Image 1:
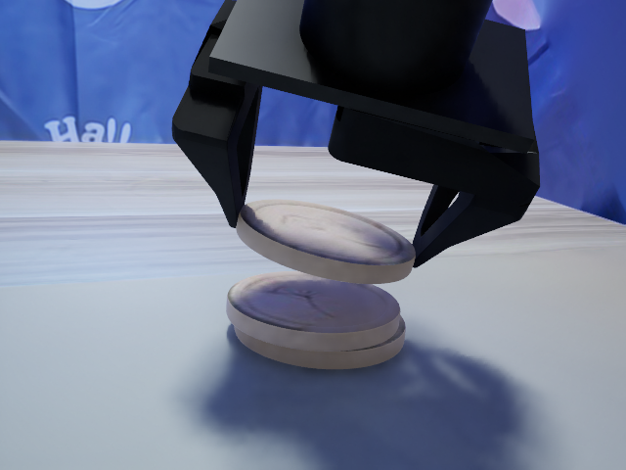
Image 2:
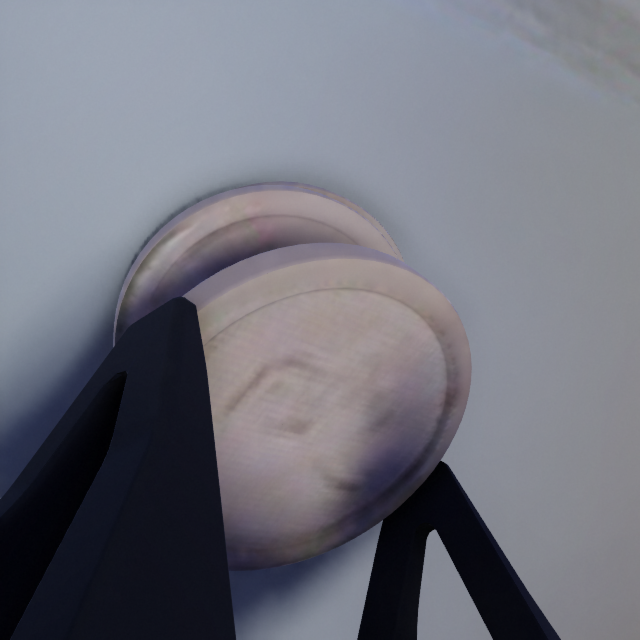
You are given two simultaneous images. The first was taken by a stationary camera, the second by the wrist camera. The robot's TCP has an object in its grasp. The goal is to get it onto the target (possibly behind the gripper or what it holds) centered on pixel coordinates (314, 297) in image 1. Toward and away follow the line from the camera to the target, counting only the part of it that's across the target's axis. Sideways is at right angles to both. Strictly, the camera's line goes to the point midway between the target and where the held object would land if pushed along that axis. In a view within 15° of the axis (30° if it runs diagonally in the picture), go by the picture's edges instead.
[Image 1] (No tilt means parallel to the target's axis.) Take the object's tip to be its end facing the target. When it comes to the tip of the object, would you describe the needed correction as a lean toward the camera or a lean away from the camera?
Toward

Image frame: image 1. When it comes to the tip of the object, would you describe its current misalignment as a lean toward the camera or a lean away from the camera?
Away

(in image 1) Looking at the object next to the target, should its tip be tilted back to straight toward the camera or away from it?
Its tip should be tilted back toward the camera.

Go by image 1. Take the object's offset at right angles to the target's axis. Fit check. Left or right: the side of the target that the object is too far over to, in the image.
Right

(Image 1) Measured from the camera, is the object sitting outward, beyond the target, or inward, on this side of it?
Inward

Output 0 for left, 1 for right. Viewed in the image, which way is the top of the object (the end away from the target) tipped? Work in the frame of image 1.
1

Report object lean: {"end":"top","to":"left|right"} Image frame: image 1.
{"end":"top","to":"right"}

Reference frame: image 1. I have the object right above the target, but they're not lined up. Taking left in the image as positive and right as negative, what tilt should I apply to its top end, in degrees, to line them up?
8.6°
